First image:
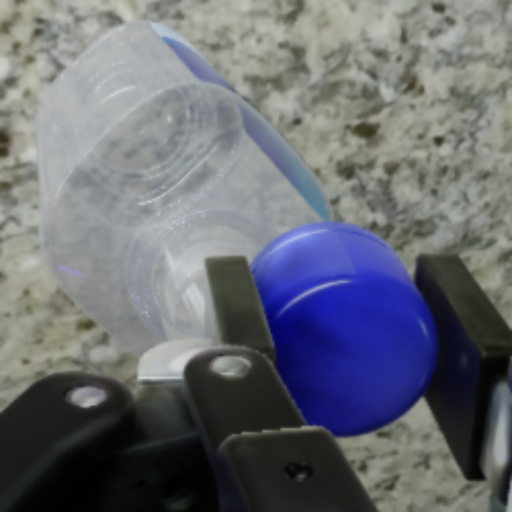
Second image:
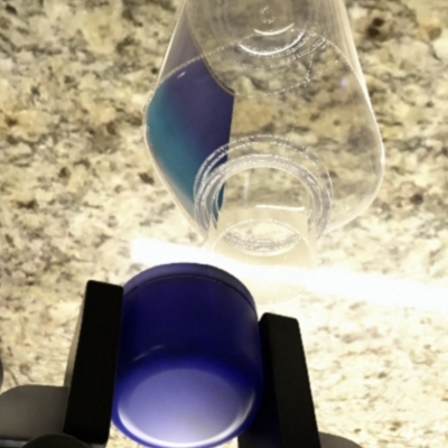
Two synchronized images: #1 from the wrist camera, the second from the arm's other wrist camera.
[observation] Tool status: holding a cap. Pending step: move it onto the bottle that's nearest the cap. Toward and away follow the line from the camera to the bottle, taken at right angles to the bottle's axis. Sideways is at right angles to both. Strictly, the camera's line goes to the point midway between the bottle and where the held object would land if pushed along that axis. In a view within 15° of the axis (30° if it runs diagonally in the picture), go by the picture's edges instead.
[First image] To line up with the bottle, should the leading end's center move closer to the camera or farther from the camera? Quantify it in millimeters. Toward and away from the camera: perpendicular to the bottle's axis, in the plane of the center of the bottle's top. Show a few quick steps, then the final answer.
The first image: leading end at (323, 302), bottle at (229, 319)
The second image: leading end at (184, 318), bottle at (261, 261)
Let g be the gap along the axis, d the offset away from the first image's camera, and s the offset to the right in the first image
s ≈ 16.4 mm
In the first image it looks 4.2 mm out along the axis: 0.44 g + 0.89 d - 0.09 s = 4.2
In the second image it looks 12.2 mm out along the axis: 0.62 g - 0.77 d + 0.16 s = 12.2
Solving: g = 14.5 mm, d = -0.8 mm
So: farther, 0.8 mm
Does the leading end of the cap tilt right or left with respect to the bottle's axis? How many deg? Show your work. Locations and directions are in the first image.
Leading end at (323, 302)
20 mm back along its center line: (344, 354)
If it were straight, that would be at (357, 350)
The difference has a component of 12.8 px left
At about 6.3 px/mm, that's 12.8 / 6.3 = 2.0 mm
Its back end leans asin(2.0 / 20) = 6° that way, so its leading end points right
So: right, 6°
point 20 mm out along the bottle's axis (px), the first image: (251, 365)
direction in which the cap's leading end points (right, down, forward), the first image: [-0.04, -0.39, 0.92]
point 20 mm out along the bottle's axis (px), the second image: (260, 324)
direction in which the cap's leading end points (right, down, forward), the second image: [-0.05, -0.51, 0.86]
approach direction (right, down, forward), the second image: [0.06, -0.51, 0.86]
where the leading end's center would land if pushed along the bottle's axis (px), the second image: (191, 274)
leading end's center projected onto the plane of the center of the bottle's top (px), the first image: (302, 273)
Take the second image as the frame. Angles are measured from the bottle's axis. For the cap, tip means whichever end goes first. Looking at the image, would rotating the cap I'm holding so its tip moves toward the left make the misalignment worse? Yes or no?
Yes
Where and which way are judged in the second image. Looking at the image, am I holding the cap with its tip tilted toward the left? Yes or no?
Yes
